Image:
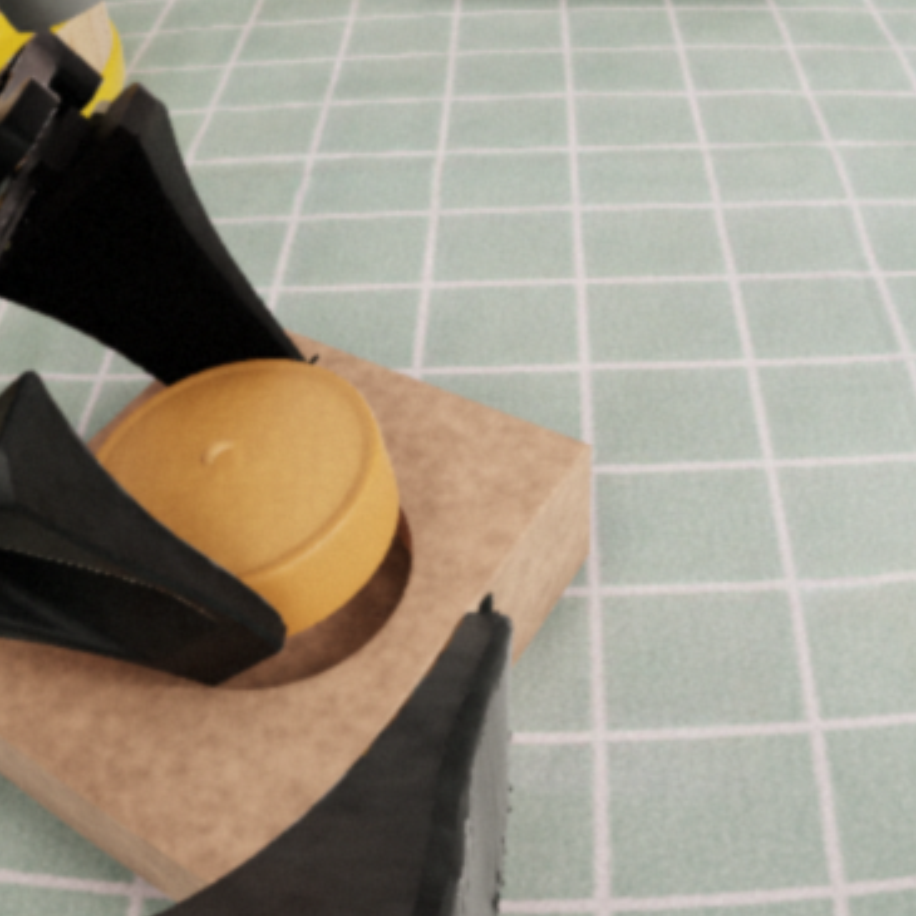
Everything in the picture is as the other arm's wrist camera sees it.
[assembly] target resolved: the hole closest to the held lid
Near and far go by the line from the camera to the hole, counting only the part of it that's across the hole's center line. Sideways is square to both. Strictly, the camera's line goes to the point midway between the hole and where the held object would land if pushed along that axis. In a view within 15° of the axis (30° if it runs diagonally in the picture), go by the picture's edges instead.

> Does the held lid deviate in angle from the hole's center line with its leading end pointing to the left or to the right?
right
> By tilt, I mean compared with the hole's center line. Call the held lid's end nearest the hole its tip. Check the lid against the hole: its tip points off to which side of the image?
Right
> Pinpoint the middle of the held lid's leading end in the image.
(251, 524)
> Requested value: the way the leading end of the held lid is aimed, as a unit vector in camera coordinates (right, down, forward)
[0.16, 0.75, 0.65]
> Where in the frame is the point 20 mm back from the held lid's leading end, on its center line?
(219, 458)
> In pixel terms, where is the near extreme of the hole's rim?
(299, 681)
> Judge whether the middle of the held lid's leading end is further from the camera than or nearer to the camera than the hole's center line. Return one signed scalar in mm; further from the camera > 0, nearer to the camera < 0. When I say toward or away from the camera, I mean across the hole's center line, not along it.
4.2
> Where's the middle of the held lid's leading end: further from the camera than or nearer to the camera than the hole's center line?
further
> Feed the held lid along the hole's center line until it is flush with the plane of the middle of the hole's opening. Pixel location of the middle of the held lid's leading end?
(257, 544)
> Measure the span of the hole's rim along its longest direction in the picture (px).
305 px
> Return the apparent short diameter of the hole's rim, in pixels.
234 px
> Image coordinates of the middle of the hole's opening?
(259, 559)
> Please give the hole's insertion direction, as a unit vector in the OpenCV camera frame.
[0.04, 0.76, 0.65]
